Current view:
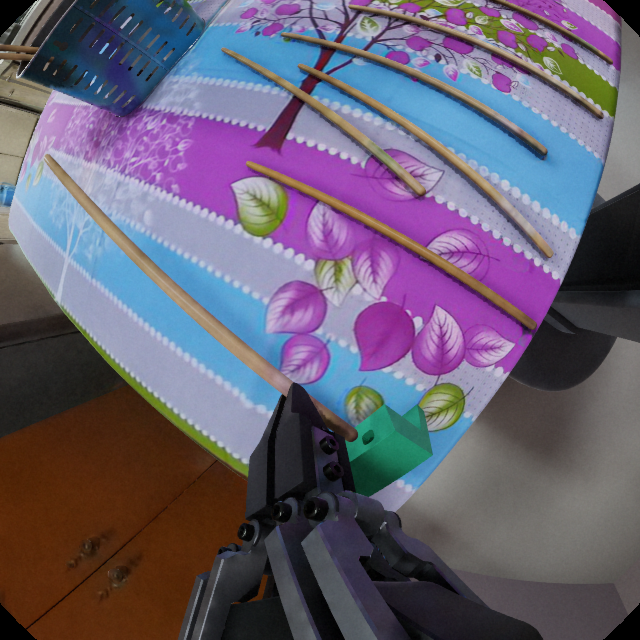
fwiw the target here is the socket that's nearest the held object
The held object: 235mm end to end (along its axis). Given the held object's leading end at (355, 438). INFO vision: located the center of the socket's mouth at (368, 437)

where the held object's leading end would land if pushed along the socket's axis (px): (366, 444)

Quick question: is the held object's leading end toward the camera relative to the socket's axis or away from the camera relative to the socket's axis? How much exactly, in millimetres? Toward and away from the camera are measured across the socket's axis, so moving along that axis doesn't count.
toward, 2.2 mm

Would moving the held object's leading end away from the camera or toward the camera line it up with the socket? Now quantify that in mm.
away, 2.2 mm
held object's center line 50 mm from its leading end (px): (271, 374)
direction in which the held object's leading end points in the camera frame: [0.75, 0.64, 0.13]

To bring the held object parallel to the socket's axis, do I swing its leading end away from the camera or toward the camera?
away

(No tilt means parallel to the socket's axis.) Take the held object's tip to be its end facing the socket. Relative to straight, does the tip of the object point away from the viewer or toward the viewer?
toward

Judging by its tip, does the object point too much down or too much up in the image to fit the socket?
down

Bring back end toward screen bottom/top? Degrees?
Toward screen bottom, 4°
